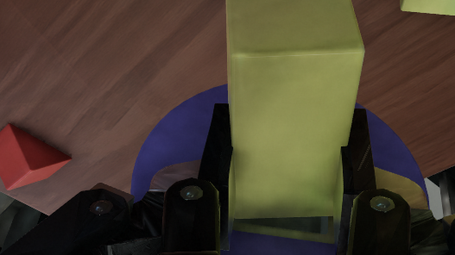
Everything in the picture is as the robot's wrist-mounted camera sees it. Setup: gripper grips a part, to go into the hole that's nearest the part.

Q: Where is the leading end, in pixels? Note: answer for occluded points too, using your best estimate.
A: [279, 178]
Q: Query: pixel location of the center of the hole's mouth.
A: [279, 184]
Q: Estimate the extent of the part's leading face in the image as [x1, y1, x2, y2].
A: [228, 139, 335, 221]
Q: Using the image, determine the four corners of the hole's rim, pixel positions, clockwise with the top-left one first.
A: [235, 139], [329, 151], [327, 234], [224, 221]
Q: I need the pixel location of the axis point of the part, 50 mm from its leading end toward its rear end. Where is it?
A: [288, 45]
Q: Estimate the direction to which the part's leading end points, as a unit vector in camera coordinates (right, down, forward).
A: [0.05, 0.66, 0.75]
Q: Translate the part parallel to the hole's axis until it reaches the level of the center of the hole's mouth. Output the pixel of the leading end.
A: [277, 184]
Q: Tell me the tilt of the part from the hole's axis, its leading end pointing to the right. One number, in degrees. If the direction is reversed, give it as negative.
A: +5
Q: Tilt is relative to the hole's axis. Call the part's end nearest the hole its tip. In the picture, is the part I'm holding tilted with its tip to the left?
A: No
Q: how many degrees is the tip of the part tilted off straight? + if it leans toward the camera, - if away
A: +2°
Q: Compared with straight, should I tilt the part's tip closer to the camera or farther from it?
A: Farther from the camera.
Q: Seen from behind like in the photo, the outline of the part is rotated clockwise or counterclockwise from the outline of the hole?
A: counterclockwise
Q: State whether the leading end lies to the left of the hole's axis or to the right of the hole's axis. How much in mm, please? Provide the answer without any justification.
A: left, 0.4 mm
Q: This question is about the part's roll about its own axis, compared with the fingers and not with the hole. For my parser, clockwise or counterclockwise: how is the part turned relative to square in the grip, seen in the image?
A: counterclockwise
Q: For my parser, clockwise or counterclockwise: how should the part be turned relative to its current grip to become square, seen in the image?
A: clockwise
